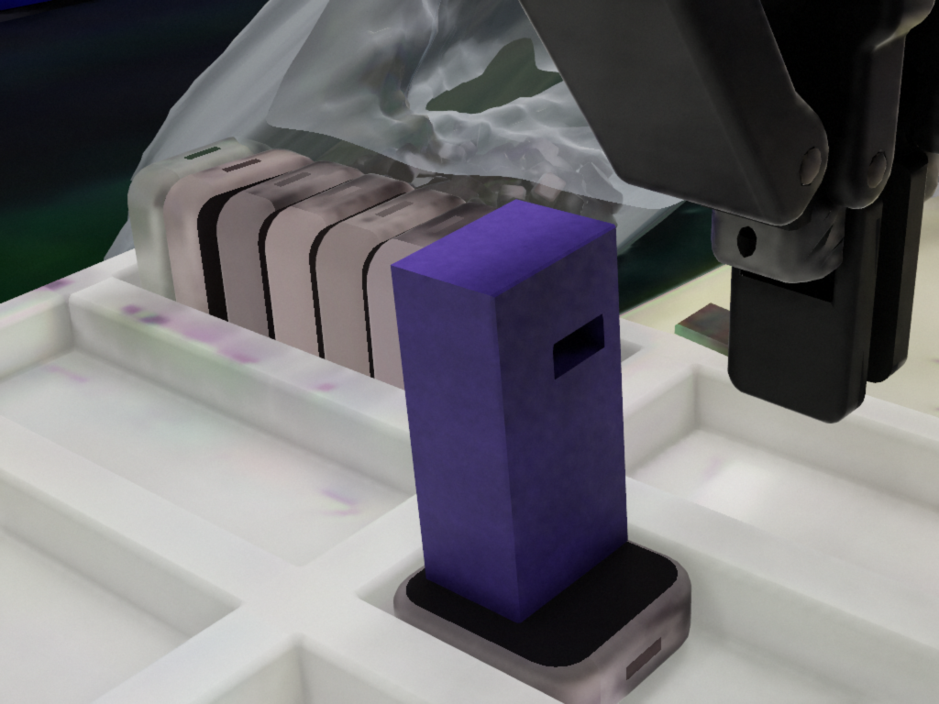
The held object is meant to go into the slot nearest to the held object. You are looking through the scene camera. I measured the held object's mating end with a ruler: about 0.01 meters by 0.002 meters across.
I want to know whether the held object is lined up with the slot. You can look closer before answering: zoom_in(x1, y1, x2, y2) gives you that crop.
zoom_in(490, 110, 820, 440)
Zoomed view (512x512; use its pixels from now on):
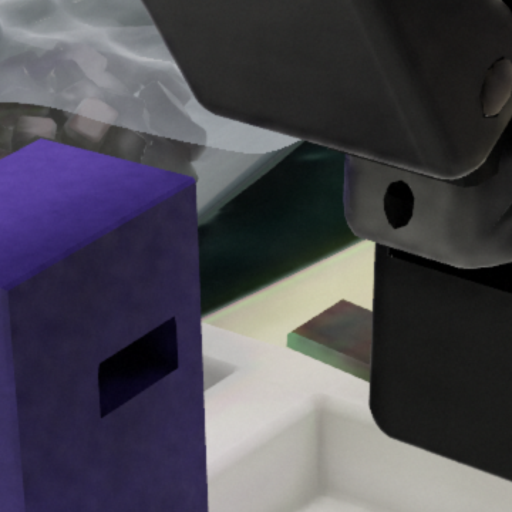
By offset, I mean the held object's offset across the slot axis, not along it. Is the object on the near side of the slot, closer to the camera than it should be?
Yes
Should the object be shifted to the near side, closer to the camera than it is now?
No
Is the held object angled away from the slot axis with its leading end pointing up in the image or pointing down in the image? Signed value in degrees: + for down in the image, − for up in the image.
-6
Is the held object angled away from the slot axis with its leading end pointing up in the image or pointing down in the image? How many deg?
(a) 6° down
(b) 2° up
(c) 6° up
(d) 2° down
c
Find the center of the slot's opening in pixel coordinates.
[138, 366]
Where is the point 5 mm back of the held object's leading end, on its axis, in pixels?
[351, 337]
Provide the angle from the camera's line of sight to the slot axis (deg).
56
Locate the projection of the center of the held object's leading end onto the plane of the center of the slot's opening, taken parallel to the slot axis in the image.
[143, 272]
